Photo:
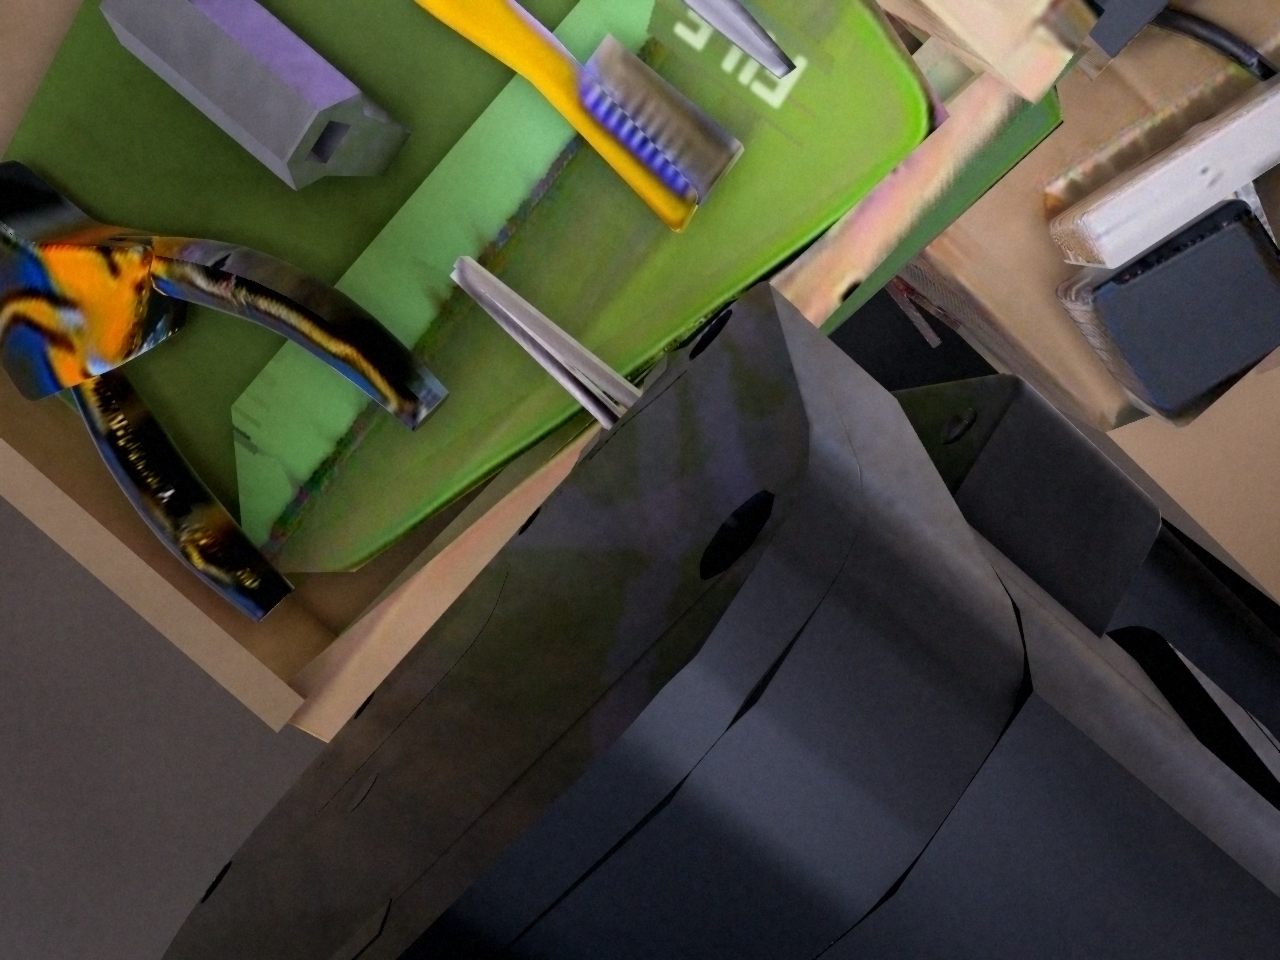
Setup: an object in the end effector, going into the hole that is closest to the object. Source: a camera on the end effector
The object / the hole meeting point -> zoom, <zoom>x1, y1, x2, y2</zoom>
<zoom>180, 40, 600, 460</zoom>
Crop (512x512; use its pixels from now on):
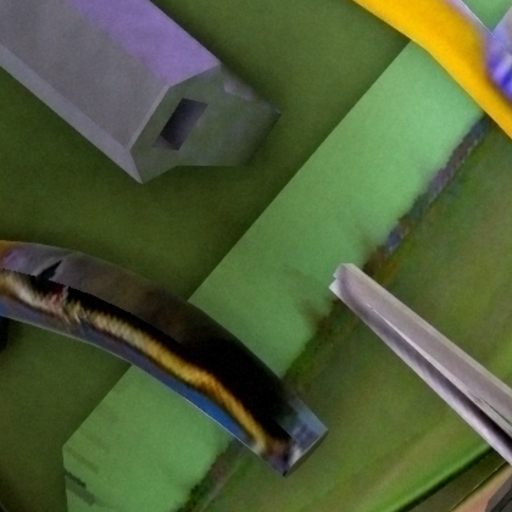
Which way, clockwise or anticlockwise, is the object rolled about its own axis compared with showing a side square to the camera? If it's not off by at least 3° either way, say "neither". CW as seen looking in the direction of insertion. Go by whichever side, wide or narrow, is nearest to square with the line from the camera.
anticlockwise
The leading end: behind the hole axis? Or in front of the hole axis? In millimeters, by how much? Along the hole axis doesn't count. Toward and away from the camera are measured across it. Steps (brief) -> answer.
Leading end at (338, 273), hole at (180, 125)
Gap along the axis ≈ 34.4 mm
Pushed straight in, it lands at (150, 114)
Its miss has a component of 29.7 px toward the viewer
Scale that way ≈ 3.09 px/mm
Offset = 29.7 / 3.09 = 9.6 mm
Final answer: in front, 9.6 mm
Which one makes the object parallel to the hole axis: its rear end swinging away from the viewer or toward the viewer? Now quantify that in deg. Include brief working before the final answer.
Leading end at (338, 273)
20 mm back along its center line: (447, 366)
If it were straight, that would be at (447, 365)
The difference has a component of 0.4 px away from the viewer
At about 0.95 px/mm, that's 0.4 / 0.95 = 0.4 mm
Its rear end leans asin(0.4 / 20) = 1° that way, so its leading end points toward the viewer
Final answer: toward, 1°
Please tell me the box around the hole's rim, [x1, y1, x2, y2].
[151, 97, 208, 150]
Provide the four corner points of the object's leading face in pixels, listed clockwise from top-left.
(340, 262), (353, 263), (336, 284), (324, 284)
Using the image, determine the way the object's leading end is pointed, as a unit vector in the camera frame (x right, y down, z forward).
[-0.76, -0.65, -0.05]
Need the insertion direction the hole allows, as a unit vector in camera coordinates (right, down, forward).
[-0.76, -0.64, -0.03]
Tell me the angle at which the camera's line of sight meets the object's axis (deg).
77°
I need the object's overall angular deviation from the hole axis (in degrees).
1°
